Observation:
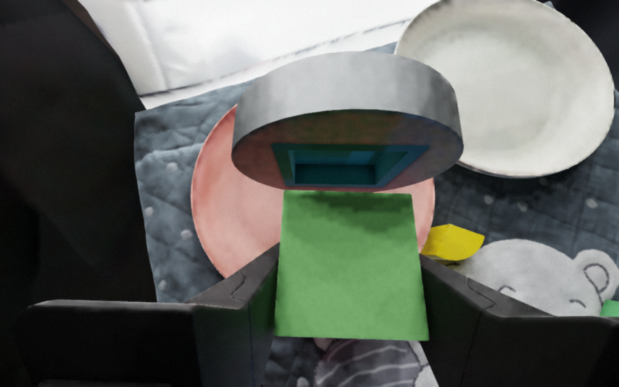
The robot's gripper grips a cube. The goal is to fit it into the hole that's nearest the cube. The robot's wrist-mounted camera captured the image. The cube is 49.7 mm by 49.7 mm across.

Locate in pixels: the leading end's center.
(339, 208)
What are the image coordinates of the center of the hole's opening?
(340, 170)
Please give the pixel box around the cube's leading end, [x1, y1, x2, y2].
[283, 189, 412, 221]
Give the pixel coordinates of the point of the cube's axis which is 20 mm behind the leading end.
(340, 251)
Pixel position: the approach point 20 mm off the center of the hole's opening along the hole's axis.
(340, 208)
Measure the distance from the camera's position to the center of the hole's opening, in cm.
12.5 cm
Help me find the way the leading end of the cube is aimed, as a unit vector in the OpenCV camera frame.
[0.03, -0.94, 0.34]
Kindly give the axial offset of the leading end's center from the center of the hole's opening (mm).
21
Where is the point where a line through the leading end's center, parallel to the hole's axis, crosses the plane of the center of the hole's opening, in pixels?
(338, 168)
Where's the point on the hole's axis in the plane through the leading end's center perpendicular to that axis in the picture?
(340, 210)
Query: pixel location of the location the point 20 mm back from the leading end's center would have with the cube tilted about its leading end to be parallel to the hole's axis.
(340, 251)
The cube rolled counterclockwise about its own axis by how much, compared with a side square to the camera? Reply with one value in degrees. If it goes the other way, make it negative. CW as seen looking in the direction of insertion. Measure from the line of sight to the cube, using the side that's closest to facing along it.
-8
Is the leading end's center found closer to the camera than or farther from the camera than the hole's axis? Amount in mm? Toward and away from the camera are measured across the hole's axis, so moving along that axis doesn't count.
4 mm closer
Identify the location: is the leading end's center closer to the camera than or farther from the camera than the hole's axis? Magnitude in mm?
4 mm closer
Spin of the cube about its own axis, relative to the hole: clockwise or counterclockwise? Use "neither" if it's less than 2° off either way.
neither
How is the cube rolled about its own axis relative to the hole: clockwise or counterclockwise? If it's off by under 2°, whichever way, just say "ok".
ok
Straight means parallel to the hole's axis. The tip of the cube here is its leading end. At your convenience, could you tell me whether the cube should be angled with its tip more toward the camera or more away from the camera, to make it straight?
Toward
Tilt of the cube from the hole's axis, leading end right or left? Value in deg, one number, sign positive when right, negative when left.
0
